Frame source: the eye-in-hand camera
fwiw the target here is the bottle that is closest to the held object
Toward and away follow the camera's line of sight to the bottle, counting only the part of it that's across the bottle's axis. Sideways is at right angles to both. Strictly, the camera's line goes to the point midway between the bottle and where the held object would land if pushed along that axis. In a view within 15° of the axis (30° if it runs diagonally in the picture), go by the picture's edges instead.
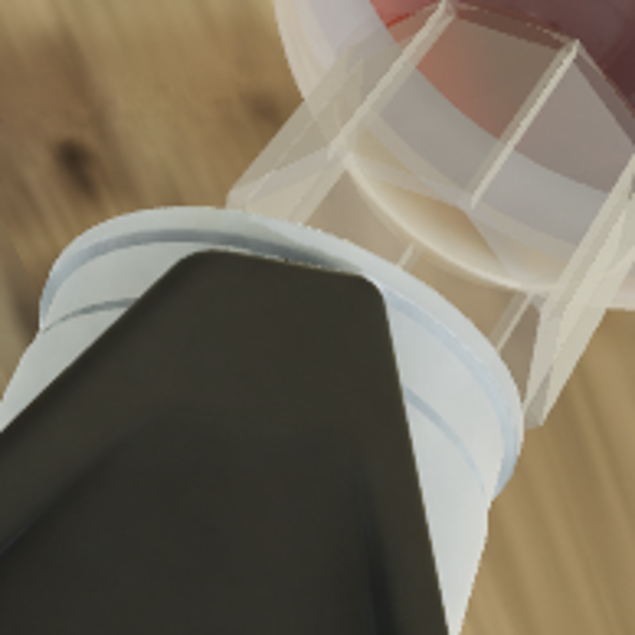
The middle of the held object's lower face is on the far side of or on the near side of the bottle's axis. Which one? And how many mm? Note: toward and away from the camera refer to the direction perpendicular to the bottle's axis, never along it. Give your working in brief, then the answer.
Leading end at (281, 366), bottle at (380, 308)
Gap along the axis ≈ 10.3 mm
Pushed straight on, it lands at (349, 274)
Its miss has a component of 8.5 px to the near side
Scale that way ≈ 10.43 px/mm
Offset = 8.5 / 10.43 = 0.8 mm
So: 0.8 mm to the near side

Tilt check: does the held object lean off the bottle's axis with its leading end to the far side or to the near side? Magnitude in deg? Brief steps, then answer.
If it were straight, the held object would be seen about 48° from end-on
It's seen about 58° from end-on
Its tail end leans 58 - 48 = 10° to the far side, so its leading end points to the near side
So: 10° to the near side

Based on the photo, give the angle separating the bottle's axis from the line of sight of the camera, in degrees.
45

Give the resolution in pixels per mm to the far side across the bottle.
10.4

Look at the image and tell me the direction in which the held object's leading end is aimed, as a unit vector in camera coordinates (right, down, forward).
[0.32, -0.73, 0.61]
